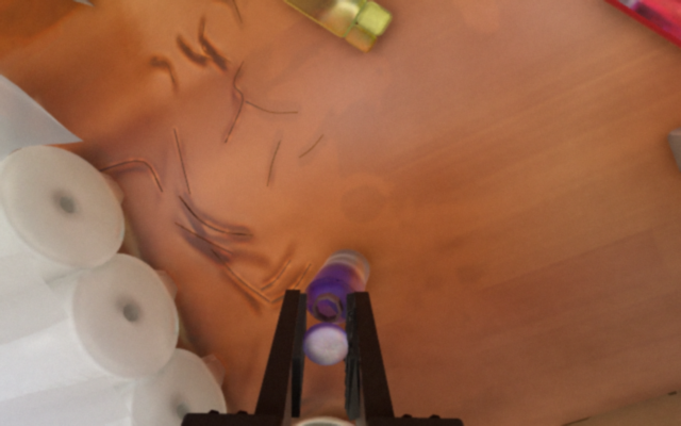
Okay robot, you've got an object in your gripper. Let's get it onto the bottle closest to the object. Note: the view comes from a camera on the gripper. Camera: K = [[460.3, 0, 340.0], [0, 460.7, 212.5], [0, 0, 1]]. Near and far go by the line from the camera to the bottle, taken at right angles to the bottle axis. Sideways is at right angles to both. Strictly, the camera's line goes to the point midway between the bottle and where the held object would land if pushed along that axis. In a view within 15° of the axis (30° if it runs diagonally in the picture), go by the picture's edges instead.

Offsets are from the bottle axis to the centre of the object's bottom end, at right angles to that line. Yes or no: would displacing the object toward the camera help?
Yes
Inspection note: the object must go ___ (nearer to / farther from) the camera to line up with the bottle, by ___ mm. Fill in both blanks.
Nearer to, 1.2 mm
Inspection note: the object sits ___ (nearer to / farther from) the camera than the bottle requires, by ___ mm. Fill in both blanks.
Farther from, 1.2 mm
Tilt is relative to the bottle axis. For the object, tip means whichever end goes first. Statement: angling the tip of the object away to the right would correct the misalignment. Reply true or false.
true
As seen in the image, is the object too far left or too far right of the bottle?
Too far right
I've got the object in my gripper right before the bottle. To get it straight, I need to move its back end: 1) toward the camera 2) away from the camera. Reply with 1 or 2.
2
